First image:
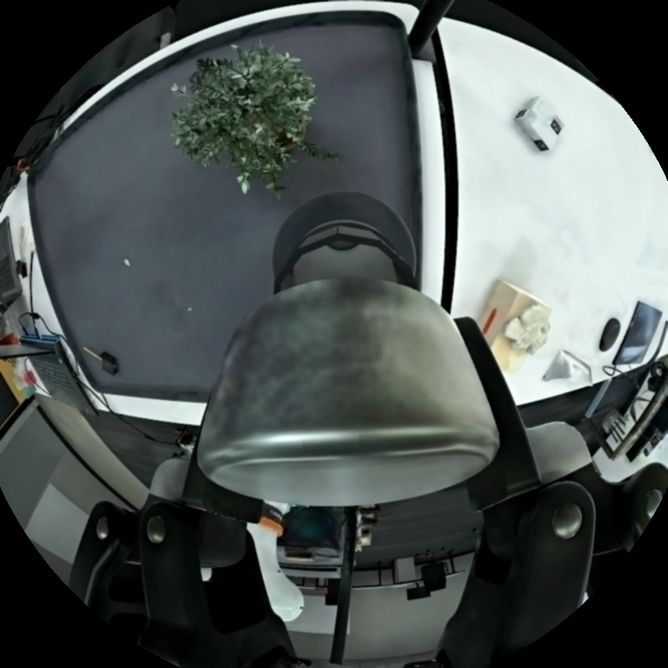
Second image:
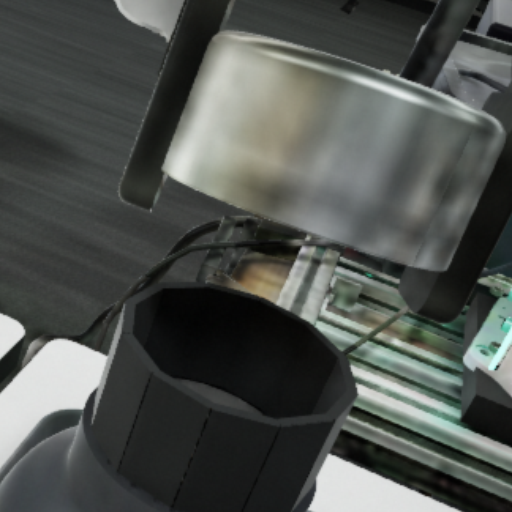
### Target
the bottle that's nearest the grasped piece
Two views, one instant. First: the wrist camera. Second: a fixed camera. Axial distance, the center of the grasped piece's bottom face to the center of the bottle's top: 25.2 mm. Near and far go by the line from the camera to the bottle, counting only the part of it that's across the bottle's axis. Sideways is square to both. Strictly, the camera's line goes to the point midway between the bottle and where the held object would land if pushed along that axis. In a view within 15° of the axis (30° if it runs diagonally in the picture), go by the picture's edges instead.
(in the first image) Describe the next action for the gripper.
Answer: Swing the grasped piece's back end 16.1° nearer to the camera, pivoting on its leading end. Move the grasped piece 0.7 mm to the right and 4.2 mm nearer to the camera. Then slide it straight on.
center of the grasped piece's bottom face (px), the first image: (345, 377)
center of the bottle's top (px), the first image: (345, 310)
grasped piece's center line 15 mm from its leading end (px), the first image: (348, 444)
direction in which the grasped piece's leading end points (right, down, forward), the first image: [-0.02, -0.71, 0.70]
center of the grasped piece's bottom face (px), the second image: (298, 216)
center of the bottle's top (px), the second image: (239, 345)
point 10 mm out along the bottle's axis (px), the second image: (258, 299)
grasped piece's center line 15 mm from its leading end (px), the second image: (332, 130)
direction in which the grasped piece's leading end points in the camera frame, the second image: [-0.32, 0.92, 0.25]
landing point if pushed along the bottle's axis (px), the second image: (249, 337)
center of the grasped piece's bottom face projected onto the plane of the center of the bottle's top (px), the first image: (343, 323)
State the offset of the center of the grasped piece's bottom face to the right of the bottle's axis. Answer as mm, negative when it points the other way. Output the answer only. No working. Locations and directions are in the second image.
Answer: 1.0
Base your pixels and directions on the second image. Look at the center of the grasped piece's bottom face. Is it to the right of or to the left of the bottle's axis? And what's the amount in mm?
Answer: right, 1.0 mm
